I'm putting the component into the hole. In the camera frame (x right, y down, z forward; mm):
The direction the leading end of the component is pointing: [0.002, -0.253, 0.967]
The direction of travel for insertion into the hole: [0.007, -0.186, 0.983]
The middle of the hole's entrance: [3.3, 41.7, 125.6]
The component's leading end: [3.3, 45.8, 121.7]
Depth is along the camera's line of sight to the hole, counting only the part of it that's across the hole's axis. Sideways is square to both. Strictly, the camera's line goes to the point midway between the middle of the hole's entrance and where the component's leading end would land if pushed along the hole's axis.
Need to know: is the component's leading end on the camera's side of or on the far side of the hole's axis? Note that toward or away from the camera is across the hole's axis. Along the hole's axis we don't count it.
Far side
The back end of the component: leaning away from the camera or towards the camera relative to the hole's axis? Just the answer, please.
Away
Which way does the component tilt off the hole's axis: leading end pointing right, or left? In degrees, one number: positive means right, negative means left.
0
